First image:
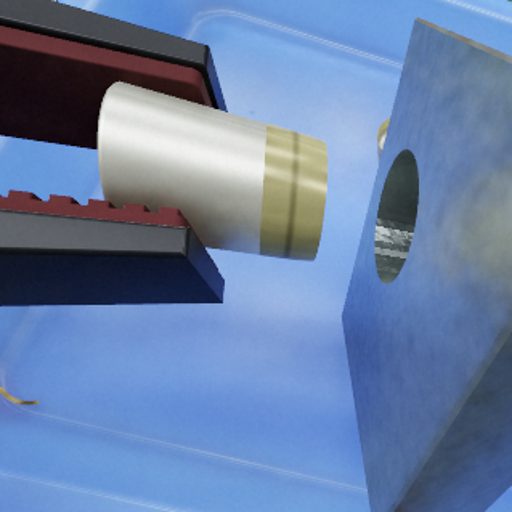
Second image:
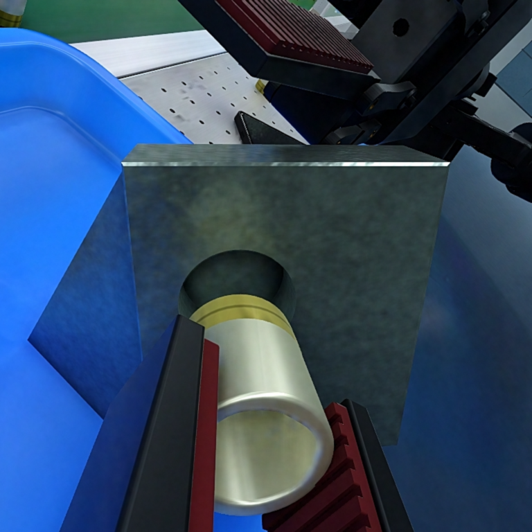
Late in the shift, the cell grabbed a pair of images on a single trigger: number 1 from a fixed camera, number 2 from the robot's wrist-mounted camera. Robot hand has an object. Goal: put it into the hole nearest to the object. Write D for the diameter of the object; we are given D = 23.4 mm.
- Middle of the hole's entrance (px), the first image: (393, 219)
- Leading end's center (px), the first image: (317, 203)
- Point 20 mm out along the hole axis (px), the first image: (294, 198)
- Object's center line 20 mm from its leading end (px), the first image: (198, 179)
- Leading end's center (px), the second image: (236, 344)
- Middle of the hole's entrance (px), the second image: (238, 304)
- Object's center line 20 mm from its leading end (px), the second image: (248, 412)
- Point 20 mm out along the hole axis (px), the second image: (246, 353)
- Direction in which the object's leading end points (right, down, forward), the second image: [-0.15, -0.39, 0.91]
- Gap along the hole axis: 15.6 mm
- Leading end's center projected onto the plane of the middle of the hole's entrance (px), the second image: (231, 307)
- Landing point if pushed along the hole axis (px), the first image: (391, 219)
